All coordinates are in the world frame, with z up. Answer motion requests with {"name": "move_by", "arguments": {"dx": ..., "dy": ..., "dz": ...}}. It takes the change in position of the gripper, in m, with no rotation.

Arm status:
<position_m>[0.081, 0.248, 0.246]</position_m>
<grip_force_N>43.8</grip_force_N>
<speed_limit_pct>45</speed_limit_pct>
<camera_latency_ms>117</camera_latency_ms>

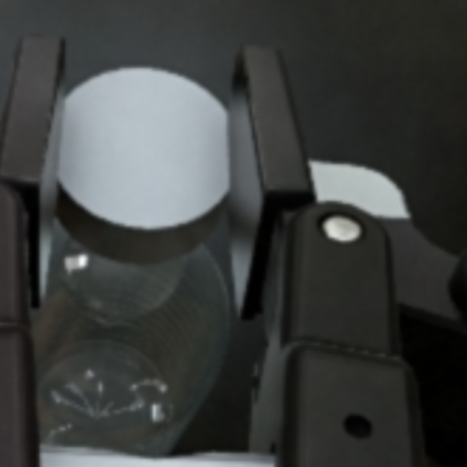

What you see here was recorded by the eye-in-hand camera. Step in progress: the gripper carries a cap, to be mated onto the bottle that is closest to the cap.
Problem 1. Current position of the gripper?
[0.081, 0.248, 0.246]
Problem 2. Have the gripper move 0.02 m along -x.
{"name": "move_by", "arguments": {"dx": -0.020, "dy": 0.000, "dz": 0.000}}
